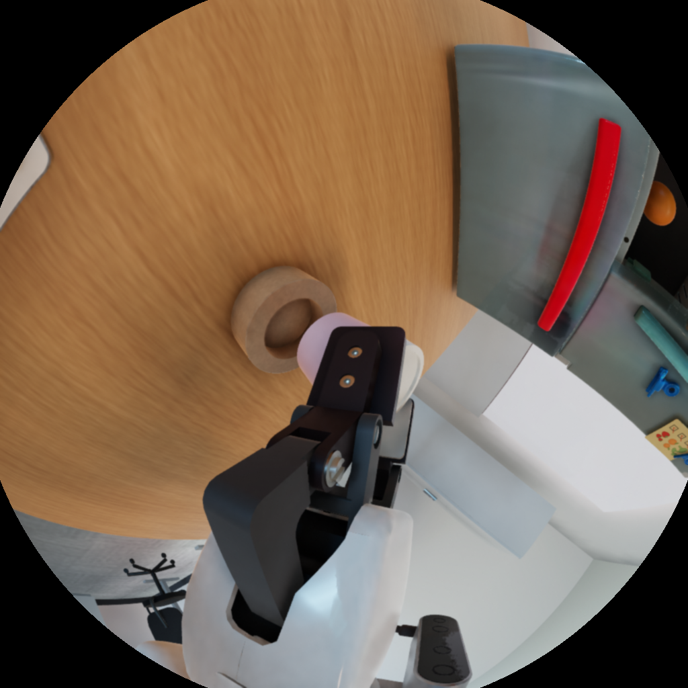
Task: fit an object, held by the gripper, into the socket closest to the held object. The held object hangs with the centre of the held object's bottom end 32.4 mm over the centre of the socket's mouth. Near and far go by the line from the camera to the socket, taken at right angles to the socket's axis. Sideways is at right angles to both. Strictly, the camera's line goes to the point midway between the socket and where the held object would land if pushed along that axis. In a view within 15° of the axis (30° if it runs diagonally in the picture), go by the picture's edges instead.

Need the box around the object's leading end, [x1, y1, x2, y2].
[296, 312, 356, 376]
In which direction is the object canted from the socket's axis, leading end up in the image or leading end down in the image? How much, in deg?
0°
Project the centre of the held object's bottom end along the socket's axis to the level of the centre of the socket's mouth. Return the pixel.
(299, 320)
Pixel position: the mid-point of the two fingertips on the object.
(382, 366)
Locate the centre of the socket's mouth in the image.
(295, 330)
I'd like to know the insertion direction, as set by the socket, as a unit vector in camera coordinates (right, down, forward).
[-0.65, -0.52, 0.56]
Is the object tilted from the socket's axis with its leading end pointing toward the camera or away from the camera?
Away
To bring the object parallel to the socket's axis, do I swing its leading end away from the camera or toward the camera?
Toward
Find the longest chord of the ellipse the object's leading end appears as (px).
73 px
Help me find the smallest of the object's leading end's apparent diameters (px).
49 px
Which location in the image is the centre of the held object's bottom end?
(328, 345)
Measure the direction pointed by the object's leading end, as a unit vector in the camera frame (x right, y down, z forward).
[-0.61, -0.48, 0.63]
